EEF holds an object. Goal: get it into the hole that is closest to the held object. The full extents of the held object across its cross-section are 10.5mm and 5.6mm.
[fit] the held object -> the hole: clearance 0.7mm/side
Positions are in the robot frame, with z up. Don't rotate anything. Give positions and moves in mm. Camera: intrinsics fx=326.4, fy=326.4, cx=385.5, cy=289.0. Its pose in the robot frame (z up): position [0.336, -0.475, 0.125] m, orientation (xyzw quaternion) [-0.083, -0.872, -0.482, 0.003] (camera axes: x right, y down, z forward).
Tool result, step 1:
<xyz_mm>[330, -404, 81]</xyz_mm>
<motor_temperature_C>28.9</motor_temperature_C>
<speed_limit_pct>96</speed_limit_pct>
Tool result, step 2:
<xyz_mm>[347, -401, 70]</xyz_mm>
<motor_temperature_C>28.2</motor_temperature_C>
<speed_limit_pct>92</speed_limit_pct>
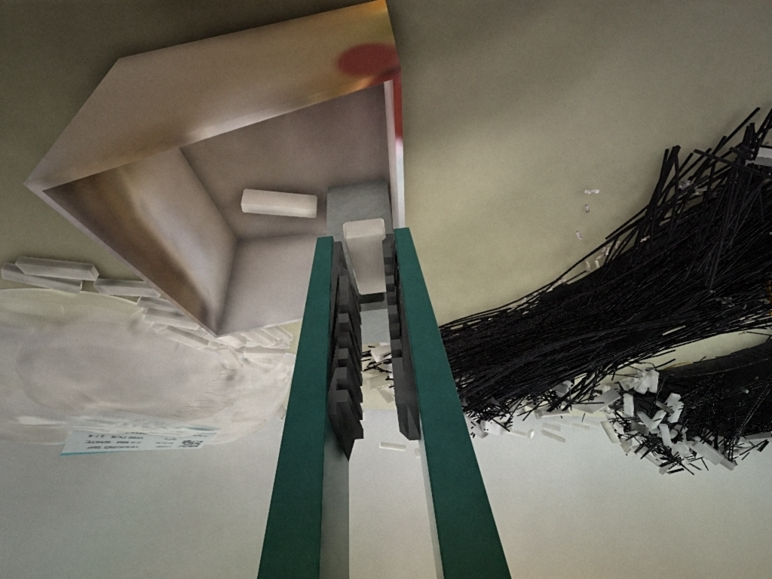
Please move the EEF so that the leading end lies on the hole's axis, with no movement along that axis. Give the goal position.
[350, -401, 68]

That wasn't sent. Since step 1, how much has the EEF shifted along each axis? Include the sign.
[17, 3, -11]
